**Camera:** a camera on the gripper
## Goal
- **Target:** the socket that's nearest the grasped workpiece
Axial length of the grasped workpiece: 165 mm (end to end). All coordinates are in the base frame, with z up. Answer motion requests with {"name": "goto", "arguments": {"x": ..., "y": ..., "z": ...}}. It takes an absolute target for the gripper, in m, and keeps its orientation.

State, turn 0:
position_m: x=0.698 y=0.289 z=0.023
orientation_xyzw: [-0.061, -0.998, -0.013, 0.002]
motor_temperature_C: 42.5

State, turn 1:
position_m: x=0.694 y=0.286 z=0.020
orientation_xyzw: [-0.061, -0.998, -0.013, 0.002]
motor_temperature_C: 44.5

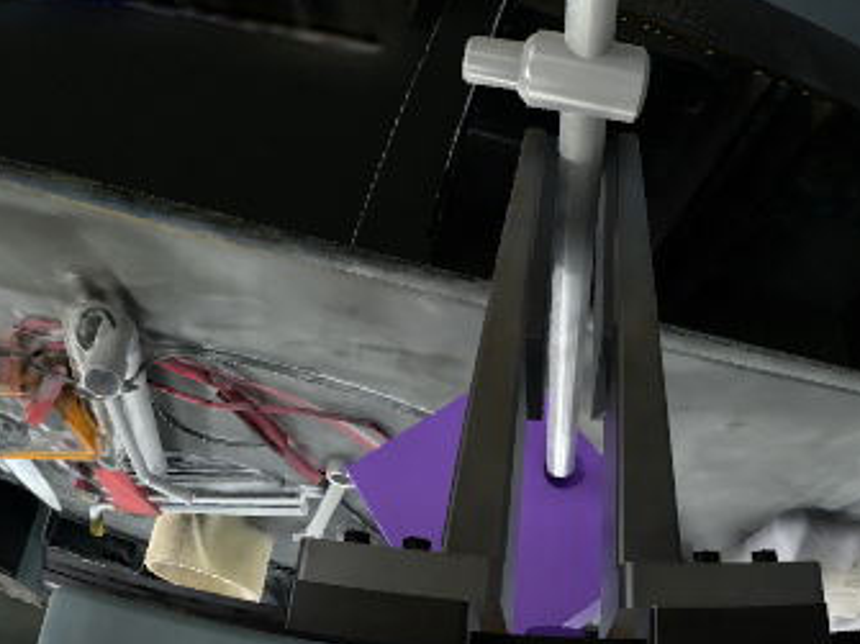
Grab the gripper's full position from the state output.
x=0.694 y=0.286 z=0.020
